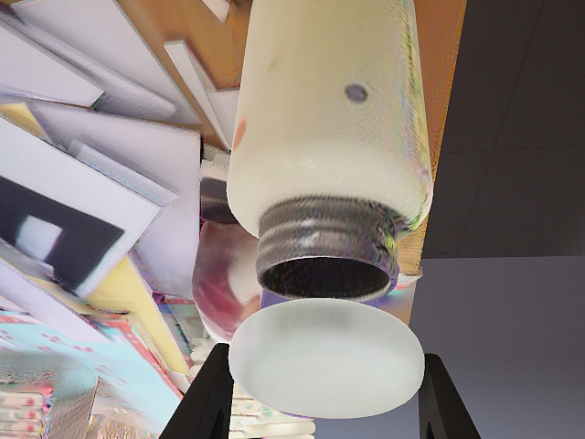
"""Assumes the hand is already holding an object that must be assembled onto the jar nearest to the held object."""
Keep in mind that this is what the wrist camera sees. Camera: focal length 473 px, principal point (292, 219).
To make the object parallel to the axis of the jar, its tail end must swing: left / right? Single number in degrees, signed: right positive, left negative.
0.7

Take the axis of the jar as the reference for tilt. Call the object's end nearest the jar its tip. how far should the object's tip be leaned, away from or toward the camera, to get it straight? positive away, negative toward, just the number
-11.9°

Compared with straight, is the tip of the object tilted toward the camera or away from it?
The tip is tilted 11.9° away from the camera.

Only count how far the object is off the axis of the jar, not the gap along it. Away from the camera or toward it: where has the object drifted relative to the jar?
Toward it

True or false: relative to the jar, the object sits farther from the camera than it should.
False
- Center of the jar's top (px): (326, 282)
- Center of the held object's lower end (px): (325, 337)
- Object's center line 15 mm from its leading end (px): (324, 392)
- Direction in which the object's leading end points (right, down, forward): [0.08, -0.76, 0.64]
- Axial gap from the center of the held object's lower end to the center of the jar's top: 24.6 mm
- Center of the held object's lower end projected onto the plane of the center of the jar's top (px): (327, 254)
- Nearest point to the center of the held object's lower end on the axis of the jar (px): (324, 356)
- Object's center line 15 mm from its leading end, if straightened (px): (324, 395)
